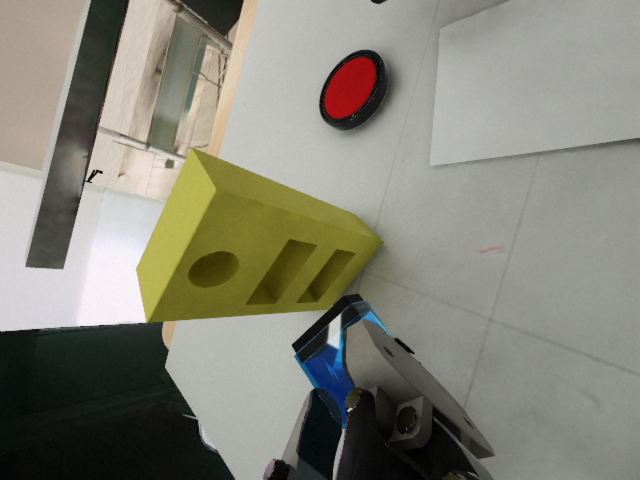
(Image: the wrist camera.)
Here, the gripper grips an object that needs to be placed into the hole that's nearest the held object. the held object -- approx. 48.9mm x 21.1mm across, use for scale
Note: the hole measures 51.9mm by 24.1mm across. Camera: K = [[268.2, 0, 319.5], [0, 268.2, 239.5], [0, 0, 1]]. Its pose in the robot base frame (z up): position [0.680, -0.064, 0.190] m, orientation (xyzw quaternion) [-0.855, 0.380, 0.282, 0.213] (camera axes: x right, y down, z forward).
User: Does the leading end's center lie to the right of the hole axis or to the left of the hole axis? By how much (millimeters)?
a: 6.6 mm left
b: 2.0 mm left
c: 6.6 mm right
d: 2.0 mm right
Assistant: c

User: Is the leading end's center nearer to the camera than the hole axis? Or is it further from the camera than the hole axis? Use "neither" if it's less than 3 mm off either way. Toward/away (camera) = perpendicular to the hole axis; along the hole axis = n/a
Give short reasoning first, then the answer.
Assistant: Leading end at (324, 318), hole at (281, 274)
Gap along the axis ≈ 32.9 mm
Pushed straight in, it lands at (296, 278)
Its miss has a component of 11.6 px further from the camera
Scale that way ≈ 0.86 px/mm
Offset = 11.6 / 0.86 = 13.5 mm
=> Further

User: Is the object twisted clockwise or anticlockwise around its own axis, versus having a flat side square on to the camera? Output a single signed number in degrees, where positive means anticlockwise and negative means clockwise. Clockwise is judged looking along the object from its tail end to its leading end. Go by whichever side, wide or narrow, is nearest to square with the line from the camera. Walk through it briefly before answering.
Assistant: Across its leading end, its midline runs from (299, 340) to (350, 293)
Square to the camera, that would run from (290, 342) to (356, 295)
So it's rolled about 32° anticlockwise
=> 32

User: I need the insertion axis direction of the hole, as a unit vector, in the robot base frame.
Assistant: [0.00, 1.00, 0.00]

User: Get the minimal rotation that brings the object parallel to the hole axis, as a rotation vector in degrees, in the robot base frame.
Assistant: [-8, 0, 6]

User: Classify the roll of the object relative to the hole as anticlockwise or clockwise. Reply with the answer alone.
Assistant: Clockwise

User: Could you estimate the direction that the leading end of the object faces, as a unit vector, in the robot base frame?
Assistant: [0.11, 0.98, 0.14]

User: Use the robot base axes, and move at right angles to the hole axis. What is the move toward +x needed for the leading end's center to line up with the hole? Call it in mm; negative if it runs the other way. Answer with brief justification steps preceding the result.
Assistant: Move to the right ≈ -6.6 mm, along [0.82, 0.00, -0.57]
Move further from the camera ≈ -13.4 mm, along [-0.57, 0.00, -0.82]
x: -6.6 × 0.82 + -13.4 × -0.57 = 2.2 mm
=> 2.2

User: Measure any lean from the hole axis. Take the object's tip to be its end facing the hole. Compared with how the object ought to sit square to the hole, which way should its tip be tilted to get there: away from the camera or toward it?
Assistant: Away from the camera

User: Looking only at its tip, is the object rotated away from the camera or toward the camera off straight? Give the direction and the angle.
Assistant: Toward the camera, 10°
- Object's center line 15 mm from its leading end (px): (338, 341)
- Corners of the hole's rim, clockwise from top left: (289, 238), (318, 245), (275, 303), (244, 304)
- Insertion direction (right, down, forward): [-0.53, -0.62, 0.58]
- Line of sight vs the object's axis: 78°
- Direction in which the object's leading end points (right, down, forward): [-0.55, -0.72, 0.43]
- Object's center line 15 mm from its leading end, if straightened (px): (338, 339)
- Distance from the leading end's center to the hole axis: 14.9 mm
